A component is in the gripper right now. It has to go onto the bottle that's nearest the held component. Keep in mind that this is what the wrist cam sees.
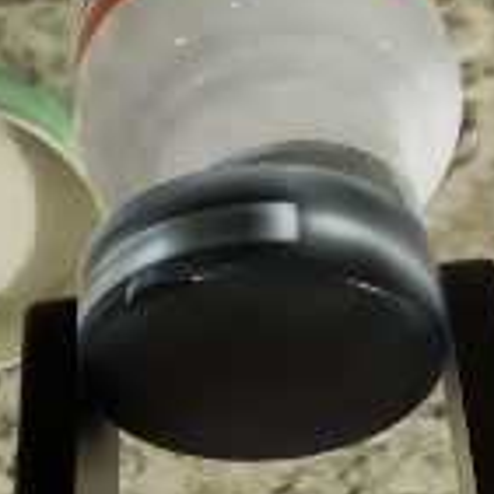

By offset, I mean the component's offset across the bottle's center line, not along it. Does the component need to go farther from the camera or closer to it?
Farther from the camera, by 2.2 mm.
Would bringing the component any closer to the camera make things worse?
Yes
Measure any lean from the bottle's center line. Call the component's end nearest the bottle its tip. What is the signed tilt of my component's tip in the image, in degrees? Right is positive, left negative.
4°
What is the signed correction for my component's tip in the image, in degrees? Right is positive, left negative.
-4°
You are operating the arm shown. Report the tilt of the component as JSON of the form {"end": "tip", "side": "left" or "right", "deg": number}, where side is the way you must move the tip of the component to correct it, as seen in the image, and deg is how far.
{"end": "tip", "side": "left", "deg": 4}
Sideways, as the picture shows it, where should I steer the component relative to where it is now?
Further right
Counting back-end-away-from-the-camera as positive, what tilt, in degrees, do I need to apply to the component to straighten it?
-12 degrees
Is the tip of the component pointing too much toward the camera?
Yes
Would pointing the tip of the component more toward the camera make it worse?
Yes
